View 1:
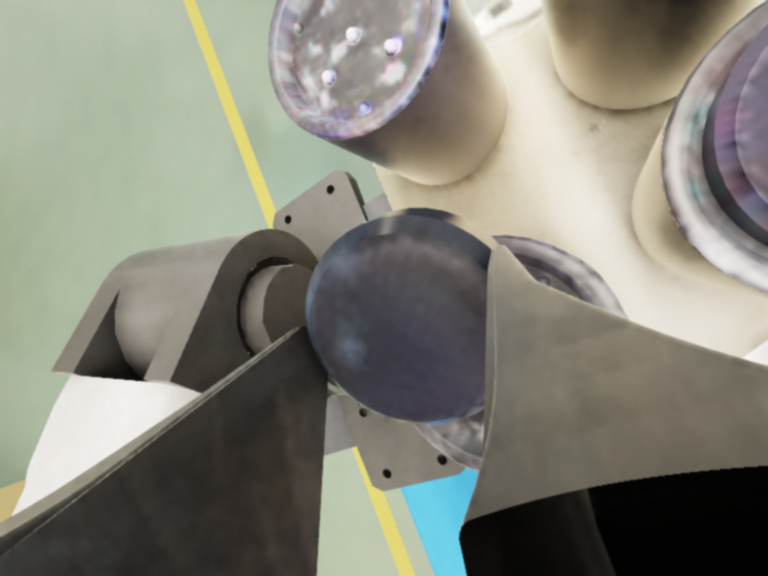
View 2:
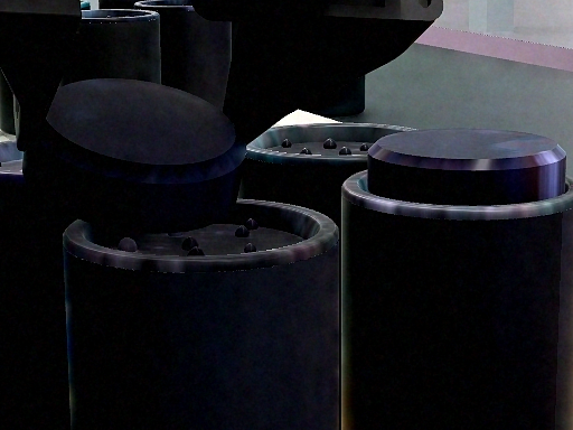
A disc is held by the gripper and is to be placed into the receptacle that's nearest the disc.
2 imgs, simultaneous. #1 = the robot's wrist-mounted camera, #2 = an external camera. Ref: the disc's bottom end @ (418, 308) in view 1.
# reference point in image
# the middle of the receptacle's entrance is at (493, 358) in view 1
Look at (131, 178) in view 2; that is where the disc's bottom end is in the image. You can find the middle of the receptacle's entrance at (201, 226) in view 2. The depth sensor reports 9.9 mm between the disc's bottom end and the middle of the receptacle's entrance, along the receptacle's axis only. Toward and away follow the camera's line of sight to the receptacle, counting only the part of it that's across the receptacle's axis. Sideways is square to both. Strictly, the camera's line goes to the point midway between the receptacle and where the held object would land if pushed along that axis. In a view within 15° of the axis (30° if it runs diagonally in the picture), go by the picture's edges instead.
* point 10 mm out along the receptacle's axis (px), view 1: (485, 366)
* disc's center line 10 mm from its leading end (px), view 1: (411, 322)
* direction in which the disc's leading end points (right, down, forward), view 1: [0.27, -0.31, 0.91]
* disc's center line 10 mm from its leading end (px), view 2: (136, 145)
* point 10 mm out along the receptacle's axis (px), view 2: (200, 188)
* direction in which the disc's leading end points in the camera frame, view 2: [-0.19, 0.87, 0.46]
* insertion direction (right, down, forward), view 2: [0.01, 0.98, 0.22]
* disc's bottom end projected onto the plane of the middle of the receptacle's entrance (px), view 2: (132, 214)
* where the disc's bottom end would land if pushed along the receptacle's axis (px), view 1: (431, 305)
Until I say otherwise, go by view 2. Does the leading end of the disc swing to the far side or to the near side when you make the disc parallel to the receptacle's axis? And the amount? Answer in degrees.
16 degrees to the near side
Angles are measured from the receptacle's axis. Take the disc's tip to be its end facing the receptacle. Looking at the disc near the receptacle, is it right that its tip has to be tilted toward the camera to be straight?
Yes
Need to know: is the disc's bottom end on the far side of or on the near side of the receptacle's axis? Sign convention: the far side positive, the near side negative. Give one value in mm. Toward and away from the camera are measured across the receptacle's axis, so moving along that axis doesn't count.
16
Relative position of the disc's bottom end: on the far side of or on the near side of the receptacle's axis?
far side
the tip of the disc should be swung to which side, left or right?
right
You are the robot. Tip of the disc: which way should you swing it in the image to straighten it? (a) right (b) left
a
